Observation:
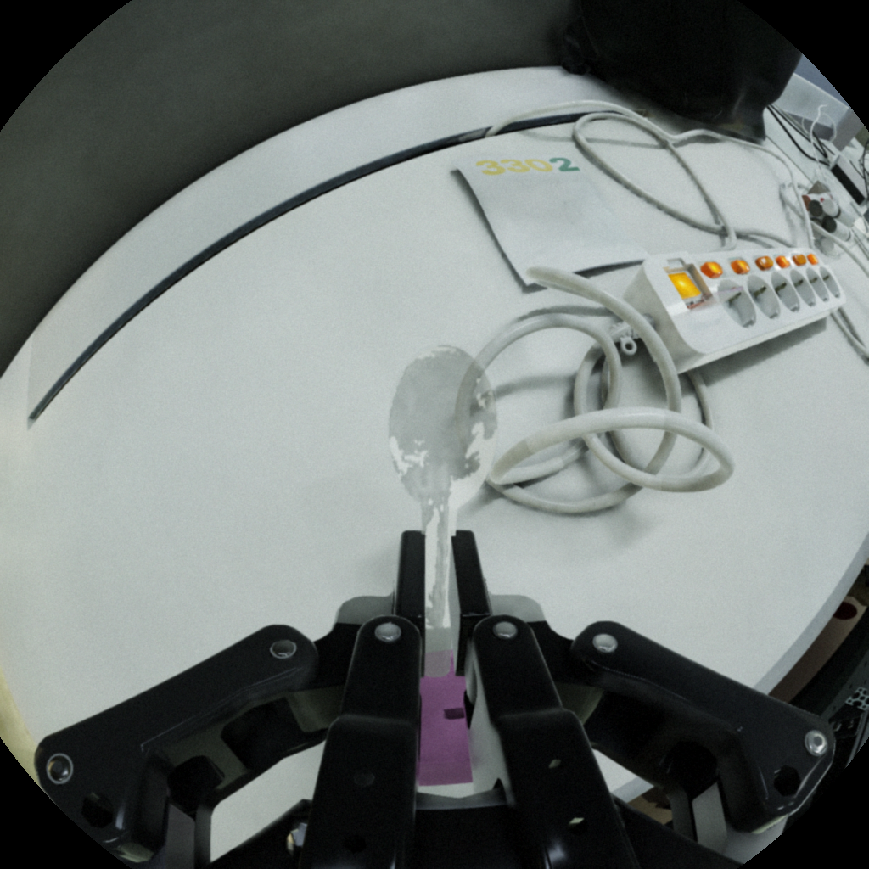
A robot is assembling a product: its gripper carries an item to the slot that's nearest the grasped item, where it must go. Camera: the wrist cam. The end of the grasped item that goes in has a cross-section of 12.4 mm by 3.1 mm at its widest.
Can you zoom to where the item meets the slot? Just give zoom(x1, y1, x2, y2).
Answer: zoom(350, 590, 520, 760)
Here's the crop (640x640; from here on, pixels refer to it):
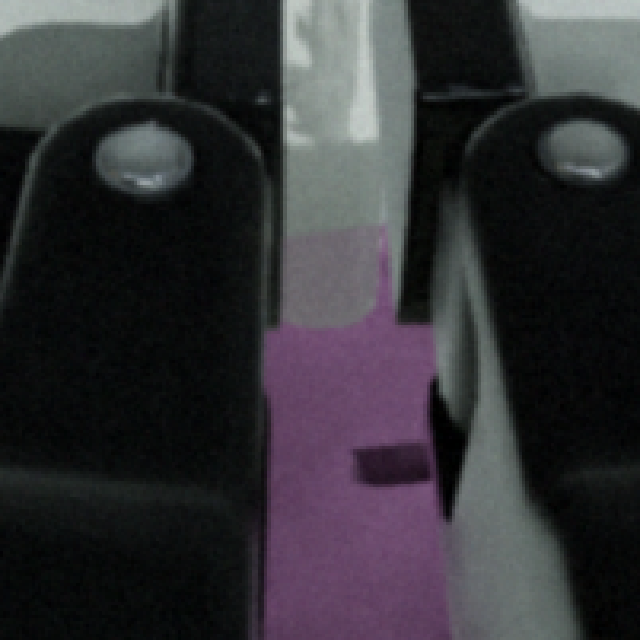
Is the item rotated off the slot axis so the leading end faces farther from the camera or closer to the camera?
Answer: farther
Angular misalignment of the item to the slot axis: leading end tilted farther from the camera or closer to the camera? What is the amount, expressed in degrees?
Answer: farther, 3.6°
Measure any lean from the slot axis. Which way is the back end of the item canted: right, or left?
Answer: It's canted right.
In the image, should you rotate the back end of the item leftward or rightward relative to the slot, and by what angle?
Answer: Leftward, 12.9°
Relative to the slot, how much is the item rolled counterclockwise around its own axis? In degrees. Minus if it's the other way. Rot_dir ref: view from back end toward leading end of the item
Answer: -6.5
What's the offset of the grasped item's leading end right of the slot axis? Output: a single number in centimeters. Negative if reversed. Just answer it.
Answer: -0.51
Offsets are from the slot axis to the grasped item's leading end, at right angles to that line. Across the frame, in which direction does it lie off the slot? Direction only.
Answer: left
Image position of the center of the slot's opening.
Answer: [416, 462]
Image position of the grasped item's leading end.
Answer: [312, 320]
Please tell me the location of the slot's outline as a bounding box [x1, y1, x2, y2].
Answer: [352, 435, 480, 486]
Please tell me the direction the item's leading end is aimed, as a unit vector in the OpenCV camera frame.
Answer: [-0.03, 0.95, 0.30]
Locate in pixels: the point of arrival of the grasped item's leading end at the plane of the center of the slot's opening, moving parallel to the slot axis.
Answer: [372, 468]
